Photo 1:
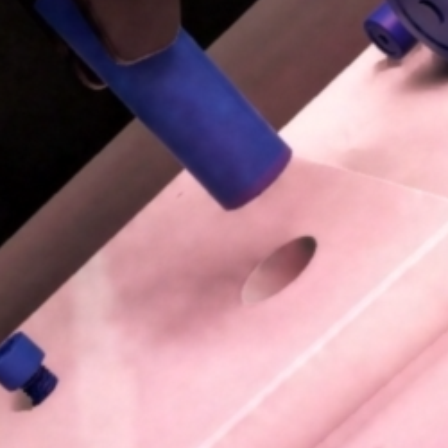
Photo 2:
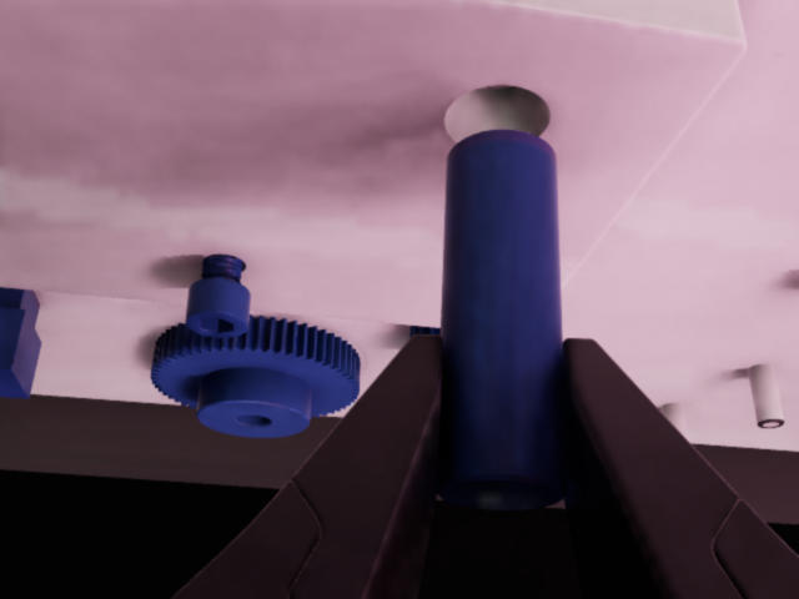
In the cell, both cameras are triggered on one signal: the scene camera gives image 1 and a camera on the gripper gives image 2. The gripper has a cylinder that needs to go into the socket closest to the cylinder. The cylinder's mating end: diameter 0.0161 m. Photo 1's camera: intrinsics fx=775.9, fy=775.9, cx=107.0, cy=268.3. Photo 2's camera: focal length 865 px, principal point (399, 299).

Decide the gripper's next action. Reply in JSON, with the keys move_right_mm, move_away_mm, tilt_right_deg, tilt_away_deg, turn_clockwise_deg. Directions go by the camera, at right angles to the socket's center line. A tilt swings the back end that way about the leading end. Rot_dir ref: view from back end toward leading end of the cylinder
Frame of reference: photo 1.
{"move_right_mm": -8.0, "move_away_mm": -3.0, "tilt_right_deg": 1, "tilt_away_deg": -2, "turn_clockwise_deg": 0}
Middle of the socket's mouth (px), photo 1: (277, 268)
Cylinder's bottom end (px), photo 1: (258, 181)
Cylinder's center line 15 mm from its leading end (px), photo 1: (203, 121)
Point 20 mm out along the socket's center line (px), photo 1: (206, 191)
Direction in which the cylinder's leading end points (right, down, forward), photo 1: [0.70, 0.69, 0.20]
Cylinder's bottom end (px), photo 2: (501, 160)
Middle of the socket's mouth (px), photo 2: (497, 120)
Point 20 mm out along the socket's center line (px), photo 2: (501, 225)
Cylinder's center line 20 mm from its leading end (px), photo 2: (501, 281)
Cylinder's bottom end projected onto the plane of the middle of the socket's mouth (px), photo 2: (497, 85)
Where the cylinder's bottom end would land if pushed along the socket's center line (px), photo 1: (307, 235)
